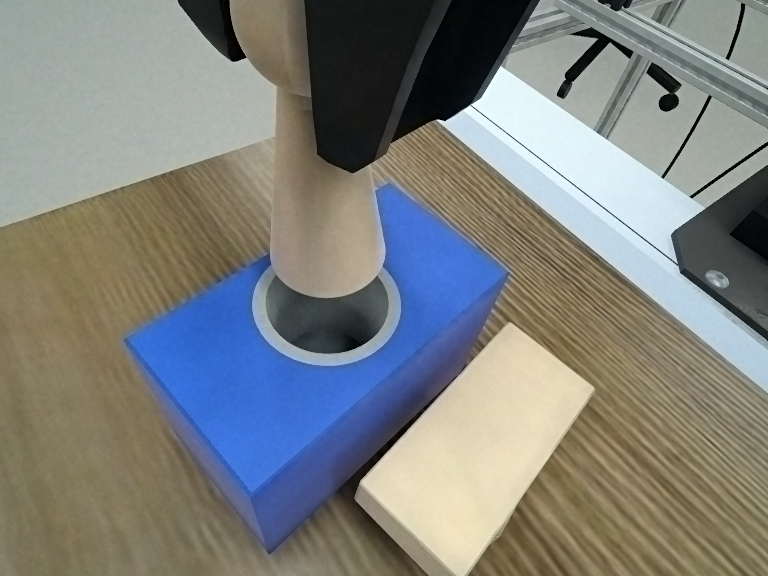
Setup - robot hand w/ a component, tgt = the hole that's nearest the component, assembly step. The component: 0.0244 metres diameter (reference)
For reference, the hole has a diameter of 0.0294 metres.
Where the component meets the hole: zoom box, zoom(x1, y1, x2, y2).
zoom(190, 80, 510, 400)
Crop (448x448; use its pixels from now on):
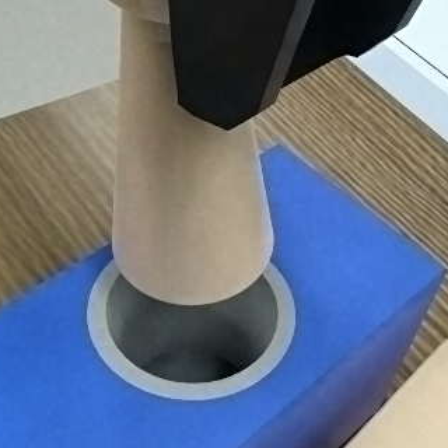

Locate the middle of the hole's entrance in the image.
(193, 308)

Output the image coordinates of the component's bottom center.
(193, 240)

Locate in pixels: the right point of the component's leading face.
(273, 241)

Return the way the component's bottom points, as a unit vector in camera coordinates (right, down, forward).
[-0.05, 0.57, 0.82]

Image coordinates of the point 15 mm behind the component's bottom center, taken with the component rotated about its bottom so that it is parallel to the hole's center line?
(196, 167)

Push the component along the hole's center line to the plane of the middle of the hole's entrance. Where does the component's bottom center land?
(190, 307)

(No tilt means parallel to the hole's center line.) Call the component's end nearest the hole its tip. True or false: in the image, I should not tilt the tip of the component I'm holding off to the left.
False

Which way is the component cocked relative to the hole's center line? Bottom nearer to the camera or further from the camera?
further

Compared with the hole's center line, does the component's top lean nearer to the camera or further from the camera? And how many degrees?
3° nearer
